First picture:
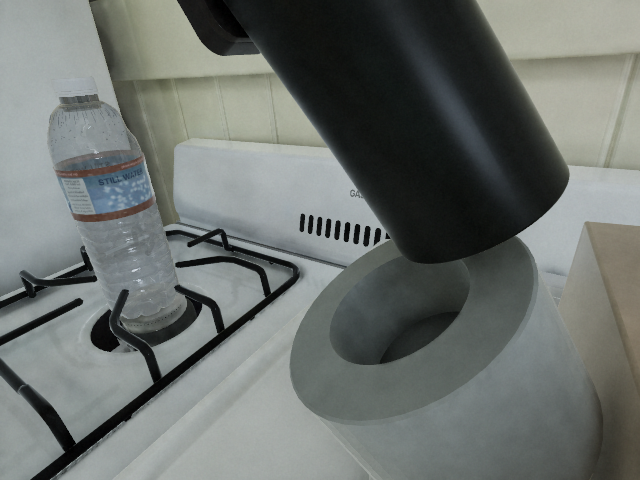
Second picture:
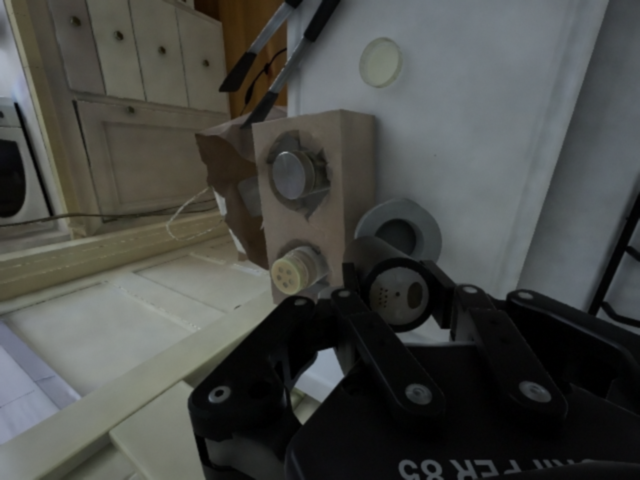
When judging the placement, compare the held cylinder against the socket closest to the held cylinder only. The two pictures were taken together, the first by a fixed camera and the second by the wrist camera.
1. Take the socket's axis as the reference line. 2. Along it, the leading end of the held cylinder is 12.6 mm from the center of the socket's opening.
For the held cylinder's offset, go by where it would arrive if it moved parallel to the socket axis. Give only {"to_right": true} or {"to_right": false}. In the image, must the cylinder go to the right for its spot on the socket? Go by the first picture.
{"to_right": false}
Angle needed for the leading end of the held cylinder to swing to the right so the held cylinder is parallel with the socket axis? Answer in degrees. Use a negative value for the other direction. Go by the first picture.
-3
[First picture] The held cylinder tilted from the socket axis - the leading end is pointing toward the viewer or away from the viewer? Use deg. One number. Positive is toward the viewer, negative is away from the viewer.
+4
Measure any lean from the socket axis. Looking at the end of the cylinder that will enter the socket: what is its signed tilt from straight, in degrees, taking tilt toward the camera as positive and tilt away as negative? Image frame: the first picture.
4°
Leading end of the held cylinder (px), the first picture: [474, 209]
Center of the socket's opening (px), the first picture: [393, 300]
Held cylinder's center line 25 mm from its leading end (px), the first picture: [420, 123]
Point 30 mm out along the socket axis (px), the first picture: [334, 215]
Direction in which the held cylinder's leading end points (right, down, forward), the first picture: [0.60, 0.76, 0.27]
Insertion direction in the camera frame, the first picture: [0.55, 0.76, 0.34]
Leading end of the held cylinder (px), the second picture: [367, 260]
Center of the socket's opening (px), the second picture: [398, 243]
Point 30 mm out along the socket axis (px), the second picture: [405, 247]
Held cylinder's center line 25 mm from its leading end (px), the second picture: [373, 267]
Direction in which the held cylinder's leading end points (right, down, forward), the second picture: [0.02, -0.12, 0.99]
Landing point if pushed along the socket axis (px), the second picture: [366, 258]
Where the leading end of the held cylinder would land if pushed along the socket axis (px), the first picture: [494, 248]
